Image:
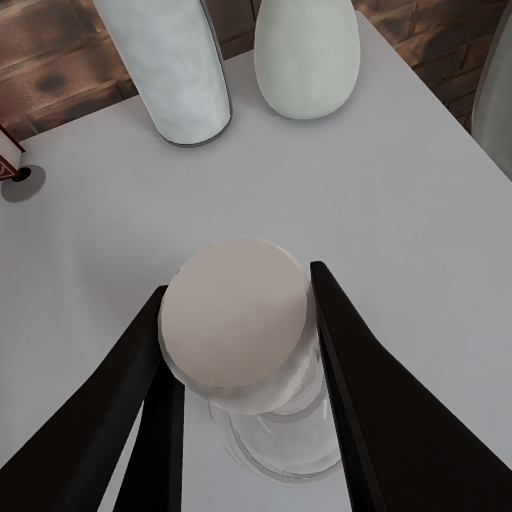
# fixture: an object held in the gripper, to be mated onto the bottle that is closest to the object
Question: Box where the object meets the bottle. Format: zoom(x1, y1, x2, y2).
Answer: zoom(130, 260, 370, 500)
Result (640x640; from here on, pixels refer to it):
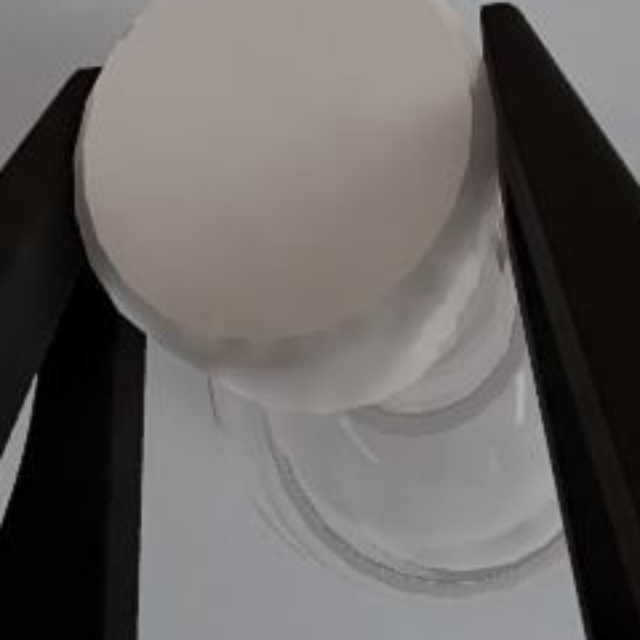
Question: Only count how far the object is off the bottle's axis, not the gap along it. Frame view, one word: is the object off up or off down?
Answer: down
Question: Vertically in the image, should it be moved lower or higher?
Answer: Higher
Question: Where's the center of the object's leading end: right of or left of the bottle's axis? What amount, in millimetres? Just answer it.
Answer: left, 3.6 mm
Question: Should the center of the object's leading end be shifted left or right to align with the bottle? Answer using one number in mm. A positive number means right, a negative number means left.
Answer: 3.6
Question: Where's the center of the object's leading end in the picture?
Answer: (325, 221)
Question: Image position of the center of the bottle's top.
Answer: (394, 260)
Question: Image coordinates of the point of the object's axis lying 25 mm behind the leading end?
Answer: (282, 146)
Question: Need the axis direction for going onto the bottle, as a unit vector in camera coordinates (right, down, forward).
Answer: [0.15, 0.45, 0.88]
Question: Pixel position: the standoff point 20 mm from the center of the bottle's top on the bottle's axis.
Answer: (376, 220)
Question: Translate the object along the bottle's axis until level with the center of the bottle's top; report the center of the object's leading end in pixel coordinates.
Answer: (367, 290)
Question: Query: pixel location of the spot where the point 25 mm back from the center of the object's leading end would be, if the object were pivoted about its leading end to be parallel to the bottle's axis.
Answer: (277, 142)
